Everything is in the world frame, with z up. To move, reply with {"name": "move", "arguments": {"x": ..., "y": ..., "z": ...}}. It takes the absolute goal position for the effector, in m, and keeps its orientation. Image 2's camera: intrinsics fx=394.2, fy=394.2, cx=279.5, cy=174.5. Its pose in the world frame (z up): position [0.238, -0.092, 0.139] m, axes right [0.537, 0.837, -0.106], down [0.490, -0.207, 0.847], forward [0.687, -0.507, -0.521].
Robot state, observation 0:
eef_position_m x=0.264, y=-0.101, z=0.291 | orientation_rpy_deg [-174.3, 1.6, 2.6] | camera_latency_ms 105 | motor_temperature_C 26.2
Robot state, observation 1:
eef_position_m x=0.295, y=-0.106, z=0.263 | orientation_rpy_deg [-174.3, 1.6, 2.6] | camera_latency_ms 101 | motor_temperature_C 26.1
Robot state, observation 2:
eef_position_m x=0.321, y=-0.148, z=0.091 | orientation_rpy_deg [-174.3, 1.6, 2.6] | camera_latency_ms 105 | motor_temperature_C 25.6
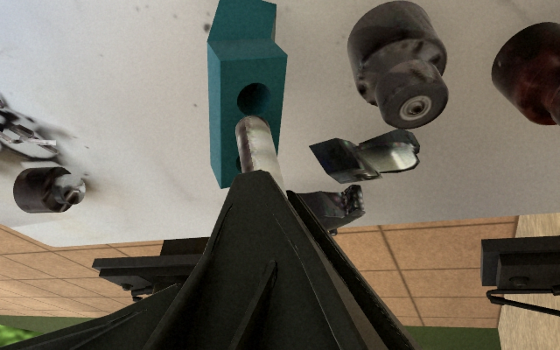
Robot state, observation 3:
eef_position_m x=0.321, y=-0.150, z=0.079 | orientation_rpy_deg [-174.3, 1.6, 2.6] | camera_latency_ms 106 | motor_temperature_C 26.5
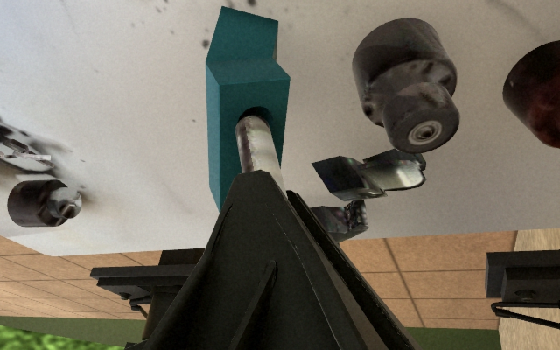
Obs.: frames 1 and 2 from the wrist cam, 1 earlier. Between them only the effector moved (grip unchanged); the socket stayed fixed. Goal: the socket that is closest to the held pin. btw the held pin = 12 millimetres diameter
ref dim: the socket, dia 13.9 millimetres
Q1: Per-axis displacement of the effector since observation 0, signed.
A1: x=0.057, y=-0.049, z=-0.212
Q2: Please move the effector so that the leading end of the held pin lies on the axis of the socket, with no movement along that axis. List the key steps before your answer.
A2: Now at x=0.321, y=-0.150, z=0.079
Move by x=0.002, y=0.001, z=-0.001
x: 0.321 + 0.002 = 0.323
y: -0.150 + 0.001 = -0.149
z: 0.079 - 0.001 = 0.078
Final answer: {"name": "move", "arguments": {"x": 0.323, "y": -0.149, "z": 0.078}}
